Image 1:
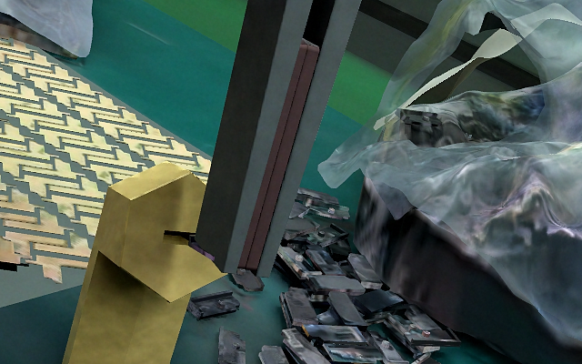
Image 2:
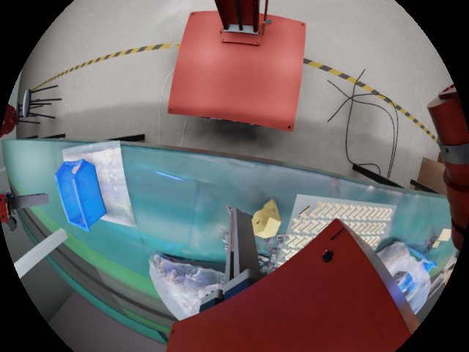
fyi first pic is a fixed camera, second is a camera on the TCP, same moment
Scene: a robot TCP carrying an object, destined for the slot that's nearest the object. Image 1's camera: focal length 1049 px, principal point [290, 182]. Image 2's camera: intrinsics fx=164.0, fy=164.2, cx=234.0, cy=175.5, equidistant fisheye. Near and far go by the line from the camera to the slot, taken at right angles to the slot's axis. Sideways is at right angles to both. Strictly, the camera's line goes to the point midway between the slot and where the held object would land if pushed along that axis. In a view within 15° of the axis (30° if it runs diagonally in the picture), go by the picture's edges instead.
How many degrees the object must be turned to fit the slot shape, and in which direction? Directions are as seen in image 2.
4° clockwise
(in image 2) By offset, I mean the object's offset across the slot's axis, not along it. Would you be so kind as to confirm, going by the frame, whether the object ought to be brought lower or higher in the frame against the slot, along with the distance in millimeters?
Higher, 2.1 mm
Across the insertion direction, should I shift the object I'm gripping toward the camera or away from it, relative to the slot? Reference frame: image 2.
I should shift it away from the camera.
